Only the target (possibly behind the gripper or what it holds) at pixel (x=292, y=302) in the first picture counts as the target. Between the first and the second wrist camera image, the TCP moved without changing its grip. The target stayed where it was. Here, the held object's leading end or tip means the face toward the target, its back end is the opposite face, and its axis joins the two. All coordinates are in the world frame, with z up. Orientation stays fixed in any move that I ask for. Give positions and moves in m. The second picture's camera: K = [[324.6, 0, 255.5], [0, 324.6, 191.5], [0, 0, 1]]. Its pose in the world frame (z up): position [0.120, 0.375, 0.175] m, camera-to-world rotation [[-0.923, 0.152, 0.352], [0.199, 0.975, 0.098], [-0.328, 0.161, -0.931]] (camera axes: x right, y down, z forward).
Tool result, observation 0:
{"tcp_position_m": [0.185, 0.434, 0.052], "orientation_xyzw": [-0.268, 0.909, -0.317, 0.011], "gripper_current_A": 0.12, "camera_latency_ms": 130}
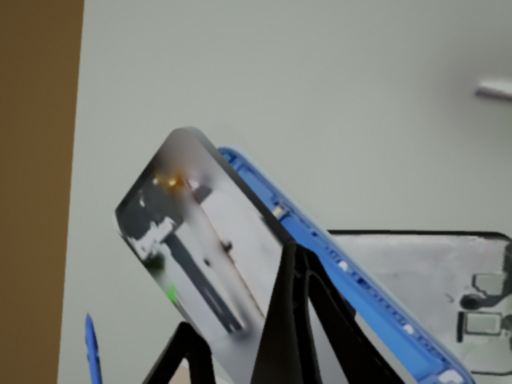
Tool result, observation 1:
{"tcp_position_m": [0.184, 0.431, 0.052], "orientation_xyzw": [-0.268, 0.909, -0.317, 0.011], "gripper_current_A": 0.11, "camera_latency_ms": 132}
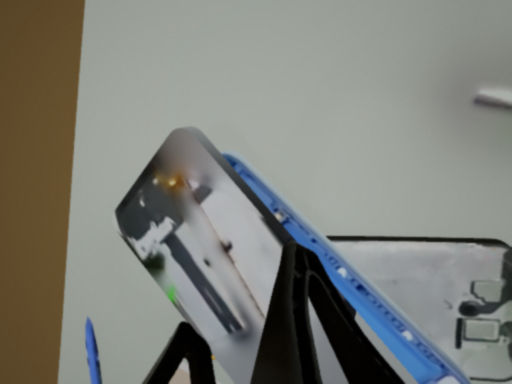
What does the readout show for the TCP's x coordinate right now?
0.184

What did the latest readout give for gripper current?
0.11 A

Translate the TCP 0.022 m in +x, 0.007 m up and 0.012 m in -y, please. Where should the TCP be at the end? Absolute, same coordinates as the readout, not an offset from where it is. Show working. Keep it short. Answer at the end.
Now at [0.184, 0.431, 0.052]
Move by [0.022, -0.012, 0.007]
x: 0.184 + 0.022 = 0.206
y: 0.431 - 0.012 = 0.419
z: 0.052 + 0.007 = 0.059
=> [0.206, 0.419, 0.059]
